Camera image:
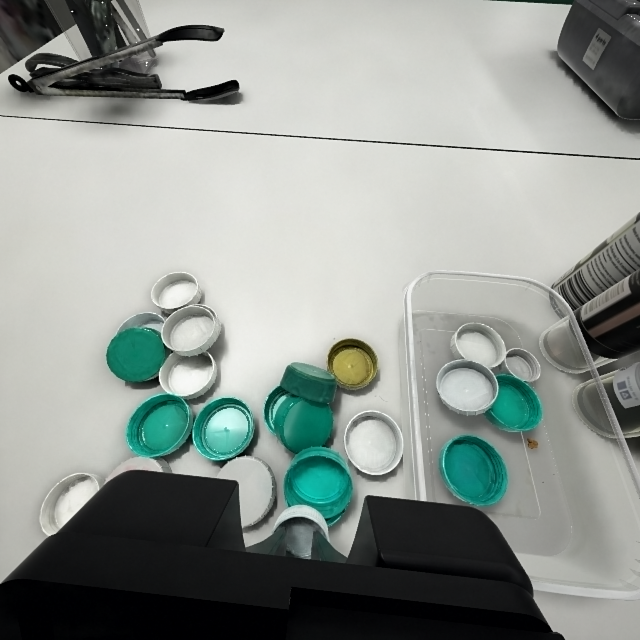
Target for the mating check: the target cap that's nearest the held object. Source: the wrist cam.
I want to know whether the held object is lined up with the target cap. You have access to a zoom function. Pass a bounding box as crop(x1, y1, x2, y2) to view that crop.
crop(230, 430, 380, 580)
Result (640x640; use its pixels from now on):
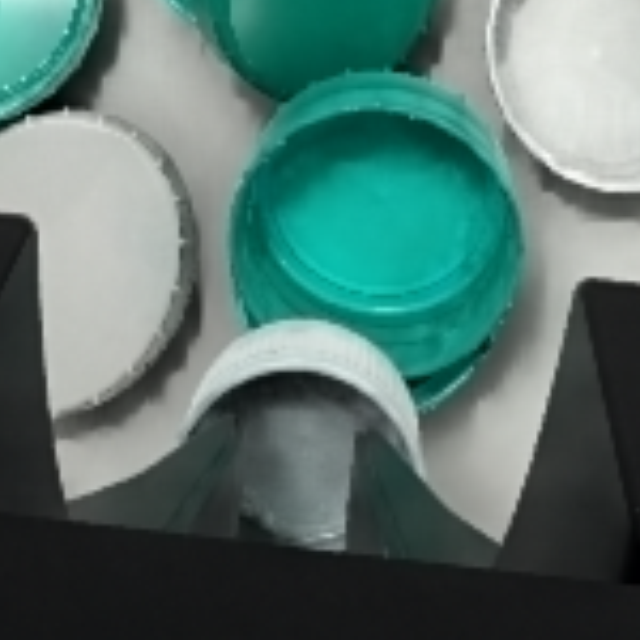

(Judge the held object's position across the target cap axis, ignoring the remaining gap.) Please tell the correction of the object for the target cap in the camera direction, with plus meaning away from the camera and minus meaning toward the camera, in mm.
-2.4 mm

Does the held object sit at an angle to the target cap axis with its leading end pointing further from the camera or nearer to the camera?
further

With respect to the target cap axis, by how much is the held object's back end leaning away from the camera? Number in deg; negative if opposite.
-7.5

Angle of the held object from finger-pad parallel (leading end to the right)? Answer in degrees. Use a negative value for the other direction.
1.6

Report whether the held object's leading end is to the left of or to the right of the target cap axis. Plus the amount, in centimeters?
0.60 cm left

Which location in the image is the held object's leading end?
(305, 426)

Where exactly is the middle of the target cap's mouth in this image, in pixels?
(374, 246)

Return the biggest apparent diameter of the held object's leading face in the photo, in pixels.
232

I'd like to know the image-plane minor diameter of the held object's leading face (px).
223

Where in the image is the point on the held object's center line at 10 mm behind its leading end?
(295, 494)

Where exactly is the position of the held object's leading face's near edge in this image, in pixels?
(318, 312)

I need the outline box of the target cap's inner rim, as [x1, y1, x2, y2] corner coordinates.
[234, 112, 515, 377]

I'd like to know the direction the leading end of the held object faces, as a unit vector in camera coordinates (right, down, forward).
[0.04, 0.02, 1.00]

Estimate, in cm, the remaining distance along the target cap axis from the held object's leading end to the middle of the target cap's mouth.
2.73 cm

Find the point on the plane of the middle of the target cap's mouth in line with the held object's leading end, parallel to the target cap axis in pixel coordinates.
(329, 256)

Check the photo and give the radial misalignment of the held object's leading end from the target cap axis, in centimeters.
0.64
